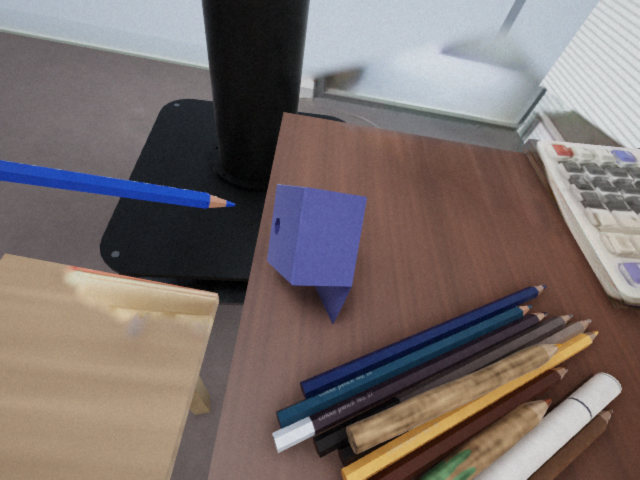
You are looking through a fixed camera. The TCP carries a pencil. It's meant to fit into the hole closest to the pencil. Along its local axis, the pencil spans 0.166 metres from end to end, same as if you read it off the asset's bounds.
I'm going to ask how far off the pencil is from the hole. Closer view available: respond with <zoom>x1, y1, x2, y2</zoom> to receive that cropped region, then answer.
<zoom>170, 150, 300, 280</zoom>
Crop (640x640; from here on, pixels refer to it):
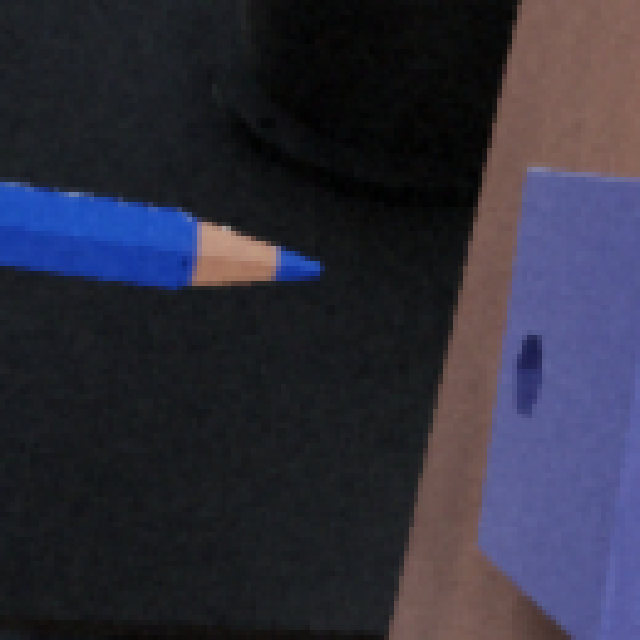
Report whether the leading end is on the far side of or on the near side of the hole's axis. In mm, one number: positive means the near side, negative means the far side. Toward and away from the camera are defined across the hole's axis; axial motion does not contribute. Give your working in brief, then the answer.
Leading end at (319, 269), hole at (528, 375)
Gap along the axis ≈ 18.3 mm
Pushed straight in, it lands at (515, 294)
Its miss has a component of 21.4 px to the far side
Scale that way ≈ 3.18 px/mm
Offset = 21.4 / 3.18 = 6.7 mm
Answer: -6.7
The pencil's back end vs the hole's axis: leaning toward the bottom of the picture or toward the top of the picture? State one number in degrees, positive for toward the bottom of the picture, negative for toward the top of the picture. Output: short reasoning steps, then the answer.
Leading end at (319, 269)
20 mm back along its center line: (80, 234)
If it were straight, that would be at (79, 239)
The difference has a component of 5.1 px toward the top of the picture
At about 11.91 px/mm, that's 5.1 / 11.91 = 0.4 mm
Its back end leans asin(0.4 / 20) = 1° that way, so its leading end points toward the bottom of the picture
Answer: -1
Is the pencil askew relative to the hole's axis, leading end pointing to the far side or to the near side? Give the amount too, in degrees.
far side, 3 degrees
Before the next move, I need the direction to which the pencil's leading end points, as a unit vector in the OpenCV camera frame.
[0.88, 0.10, 0.47]
